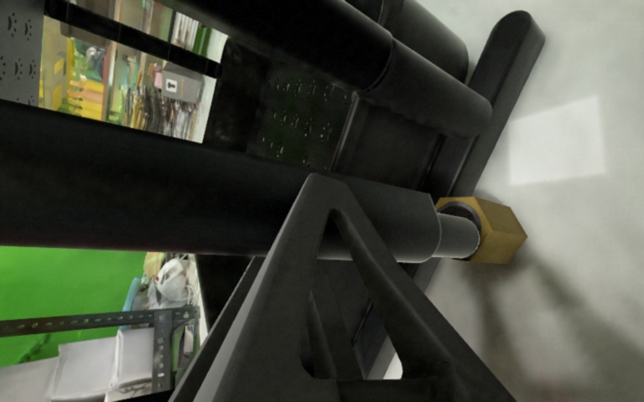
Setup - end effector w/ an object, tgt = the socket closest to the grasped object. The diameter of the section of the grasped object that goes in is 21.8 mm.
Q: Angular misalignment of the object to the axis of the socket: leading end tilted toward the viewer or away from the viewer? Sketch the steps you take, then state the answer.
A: Leading end at (460, 237)
50 mm back along its center line: (390, 229)
If it were straight, that would be at (396, 229)
The difference has a component of 6.2 px away from the viewer
At about 1.77 px/mm, that's 6.2 / 1.77 = 3.5 mm
Its back end leans asin(3.5 / 50) = 4° that way, so its leading end points toward the viewer
Final answer: toward

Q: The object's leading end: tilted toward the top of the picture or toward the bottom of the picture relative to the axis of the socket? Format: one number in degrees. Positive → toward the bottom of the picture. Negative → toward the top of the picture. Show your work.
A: Leading end at (460, 237)
50 mm back along its center line: (390, 229)
If it were straight, that would be at (396, 229)
The difference has a component of 1.2 px toward the bottom of the picture
At about 2.29 px/mm, that's 1.2 / 2.29 = 0.5 mm
Its back end leans asin(0.5 / 50) = 1° that way, so its leading end points toward the top of the picture
Final answer: -1

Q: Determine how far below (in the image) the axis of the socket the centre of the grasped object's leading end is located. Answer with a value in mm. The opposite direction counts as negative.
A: 4.9

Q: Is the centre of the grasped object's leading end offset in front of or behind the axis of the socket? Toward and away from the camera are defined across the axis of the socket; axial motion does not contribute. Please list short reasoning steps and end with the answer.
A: Leading end at (460, 237), socket at (453, 227)
Gap along the axis ≈ 8.8 mm
Pushed straight in, it lands at (469, 238)
Its miss has a component of 16.6 px toward the viewer
Scale that way ≈ 1.74 px/mm
Offset = 16.6 / 1.74 = 9.5 mm
Final answer: in front

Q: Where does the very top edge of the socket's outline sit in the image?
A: (456, 205)

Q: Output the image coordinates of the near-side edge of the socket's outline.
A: (476, 230)

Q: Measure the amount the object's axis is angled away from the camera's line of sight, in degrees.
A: 34
